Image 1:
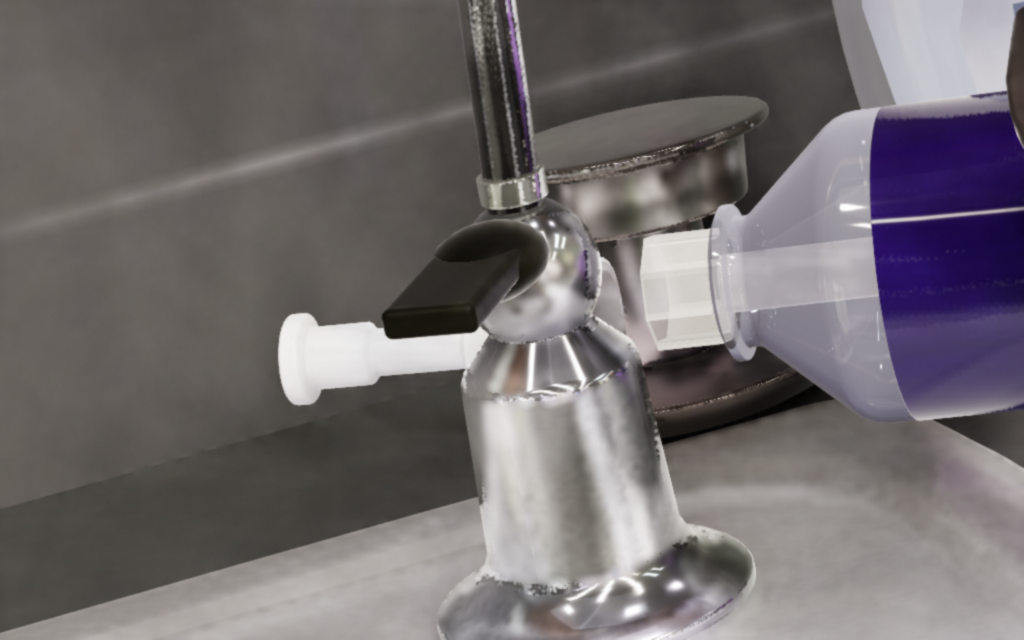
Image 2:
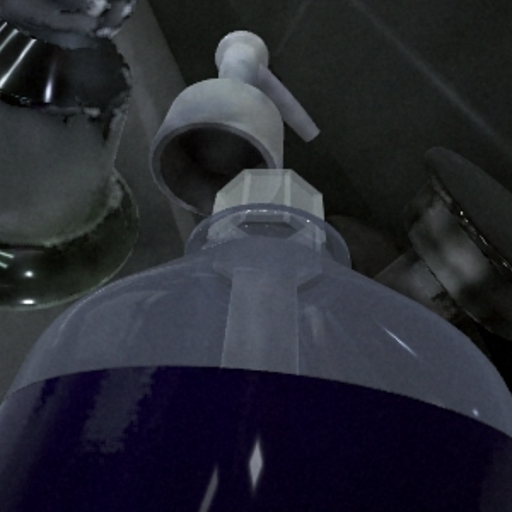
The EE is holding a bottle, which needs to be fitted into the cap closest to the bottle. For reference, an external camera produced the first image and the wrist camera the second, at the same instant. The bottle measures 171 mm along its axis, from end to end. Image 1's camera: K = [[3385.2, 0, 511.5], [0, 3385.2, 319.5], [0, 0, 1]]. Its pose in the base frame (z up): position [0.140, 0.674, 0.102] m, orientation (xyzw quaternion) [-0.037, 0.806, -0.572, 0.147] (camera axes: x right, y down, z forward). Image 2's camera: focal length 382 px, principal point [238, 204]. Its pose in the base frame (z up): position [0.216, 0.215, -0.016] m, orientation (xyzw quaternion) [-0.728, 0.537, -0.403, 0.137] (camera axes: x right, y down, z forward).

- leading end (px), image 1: [656, 292]
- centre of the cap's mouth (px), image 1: [608, 335]
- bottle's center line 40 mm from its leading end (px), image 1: [913, 263]
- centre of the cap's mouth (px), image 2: [214, 174]
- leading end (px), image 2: [268, 209]
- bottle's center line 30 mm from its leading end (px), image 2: [257, 390]
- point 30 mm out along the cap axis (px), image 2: [174, 329]
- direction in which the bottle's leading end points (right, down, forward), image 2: [0.10, -0.67, 0.74]
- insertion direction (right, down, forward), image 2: [0.12, -0.70, 0.70]
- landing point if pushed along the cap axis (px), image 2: [271, 186]
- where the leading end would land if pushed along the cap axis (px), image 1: [619, 295]
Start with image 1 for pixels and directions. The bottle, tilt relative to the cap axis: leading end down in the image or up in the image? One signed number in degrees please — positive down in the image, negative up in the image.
2.5
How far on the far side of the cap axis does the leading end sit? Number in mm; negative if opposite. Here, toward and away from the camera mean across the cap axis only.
9
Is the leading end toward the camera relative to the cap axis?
no
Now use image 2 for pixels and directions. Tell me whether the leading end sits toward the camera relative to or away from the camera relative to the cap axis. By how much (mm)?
away, 1 mm
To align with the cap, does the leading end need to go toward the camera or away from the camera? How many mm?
toward, 1 mm
